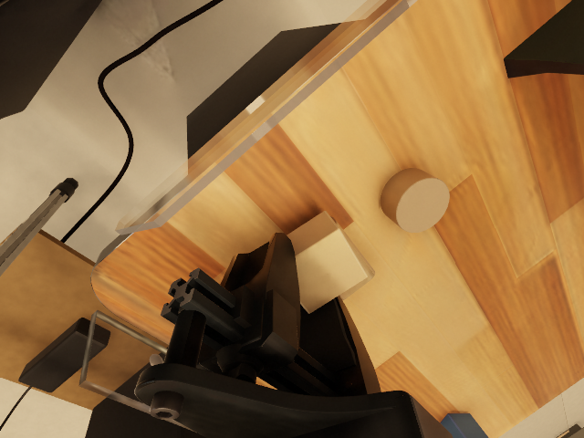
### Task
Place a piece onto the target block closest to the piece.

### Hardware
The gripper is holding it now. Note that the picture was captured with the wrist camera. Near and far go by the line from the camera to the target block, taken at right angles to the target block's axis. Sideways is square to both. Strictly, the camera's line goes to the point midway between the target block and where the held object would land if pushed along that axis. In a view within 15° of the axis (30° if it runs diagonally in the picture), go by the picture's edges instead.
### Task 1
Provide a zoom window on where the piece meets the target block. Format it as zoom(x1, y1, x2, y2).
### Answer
zoom(190, 120, 410, 340)
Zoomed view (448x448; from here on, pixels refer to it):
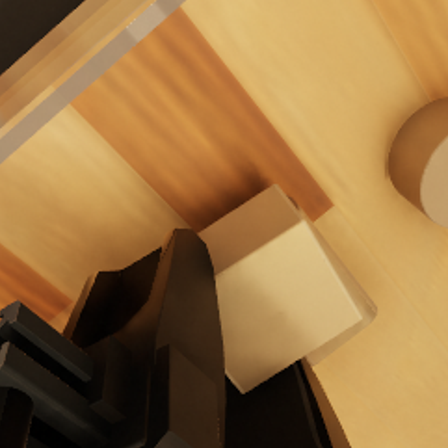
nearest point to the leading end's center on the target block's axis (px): (309, 305)
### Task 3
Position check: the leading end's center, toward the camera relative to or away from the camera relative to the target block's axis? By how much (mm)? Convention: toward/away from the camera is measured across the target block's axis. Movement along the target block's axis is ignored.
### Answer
toward, 19.3 mm
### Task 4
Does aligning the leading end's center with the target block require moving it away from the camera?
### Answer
yes
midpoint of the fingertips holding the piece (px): (208, 313)
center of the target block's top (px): (306, 299)
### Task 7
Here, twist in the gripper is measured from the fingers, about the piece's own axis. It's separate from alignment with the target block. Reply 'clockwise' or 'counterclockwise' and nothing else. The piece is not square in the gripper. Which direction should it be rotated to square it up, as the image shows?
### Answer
counterclockwise
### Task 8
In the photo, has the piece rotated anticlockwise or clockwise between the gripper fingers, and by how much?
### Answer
It has rotated 5.8° clockwise between the fingers.
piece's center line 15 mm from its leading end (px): (268, 308)
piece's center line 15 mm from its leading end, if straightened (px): (270, 307)
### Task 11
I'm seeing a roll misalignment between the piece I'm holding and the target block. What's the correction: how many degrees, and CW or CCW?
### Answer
5.8° CCW
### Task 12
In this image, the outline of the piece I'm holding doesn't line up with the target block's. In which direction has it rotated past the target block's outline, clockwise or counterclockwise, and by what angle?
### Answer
Clockwise, 5.8°.
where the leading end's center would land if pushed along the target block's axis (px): (242, 261)
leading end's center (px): (245, 266)
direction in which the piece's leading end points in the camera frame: [-0.25, -0.45, 0.86]
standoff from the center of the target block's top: 2.1 mm
